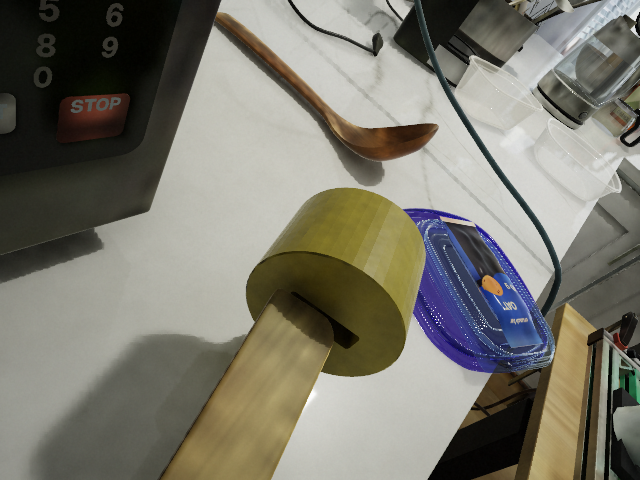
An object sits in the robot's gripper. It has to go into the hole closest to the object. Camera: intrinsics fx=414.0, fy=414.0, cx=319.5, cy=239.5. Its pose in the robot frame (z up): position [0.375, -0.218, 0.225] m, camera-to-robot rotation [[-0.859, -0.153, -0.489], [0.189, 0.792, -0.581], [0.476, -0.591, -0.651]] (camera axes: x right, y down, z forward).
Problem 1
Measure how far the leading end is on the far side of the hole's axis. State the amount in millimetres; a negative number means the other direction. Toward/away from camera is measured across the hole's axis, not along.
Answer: -6.0

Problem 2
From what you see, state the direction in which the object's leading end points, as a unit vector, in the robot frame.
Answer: [-0.60, -0.80, -0.05]

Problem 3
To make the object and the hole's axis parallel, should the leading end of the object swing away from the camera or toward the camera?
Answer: Toward

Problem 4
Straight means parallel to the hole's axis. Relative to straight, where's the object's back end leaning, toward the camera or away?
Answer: It's leaning toward the camera.

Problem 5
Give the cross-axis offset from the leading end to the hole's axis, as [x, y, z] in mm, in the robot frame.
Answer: [-6.0, 4.2, -4.6]

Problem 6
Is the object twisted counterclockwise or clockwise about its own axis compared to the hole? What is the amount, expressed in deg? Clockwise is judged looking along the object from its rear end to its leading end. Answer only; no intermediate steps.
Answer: 1 degree clockwise

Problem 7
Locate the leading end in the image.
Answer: (308, 309)

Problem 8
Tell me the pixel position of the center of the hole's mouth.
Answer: (320, 320)

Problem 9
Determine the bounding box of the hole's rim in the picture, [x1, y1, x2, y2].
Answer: [281, 289, 361, 350]

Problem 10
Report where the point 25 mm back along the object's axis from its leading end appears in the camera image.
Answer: (281, 356)

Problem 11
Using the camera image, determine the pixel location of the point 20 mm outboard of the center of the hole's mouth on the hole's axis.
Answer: (301, 359)

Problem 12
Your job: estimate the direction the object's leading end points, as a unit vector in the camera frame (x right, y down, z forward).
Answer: [0.34, -0.51, 0.79]

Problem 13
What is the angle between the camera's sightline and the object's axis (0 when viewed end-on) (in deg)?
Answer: 47

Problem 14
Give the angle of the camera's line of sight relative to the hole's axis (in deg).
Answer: 50

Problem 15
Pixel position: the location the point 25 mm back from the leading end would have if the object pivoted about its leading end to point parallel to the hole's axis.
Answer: (281, 359)

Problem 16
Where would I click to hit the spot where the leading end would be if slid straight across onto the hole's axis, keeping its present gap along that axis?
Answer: (318, 325)

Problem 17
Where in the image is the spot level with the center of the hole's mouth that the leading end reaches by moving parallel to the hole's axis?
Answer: (311, 304)
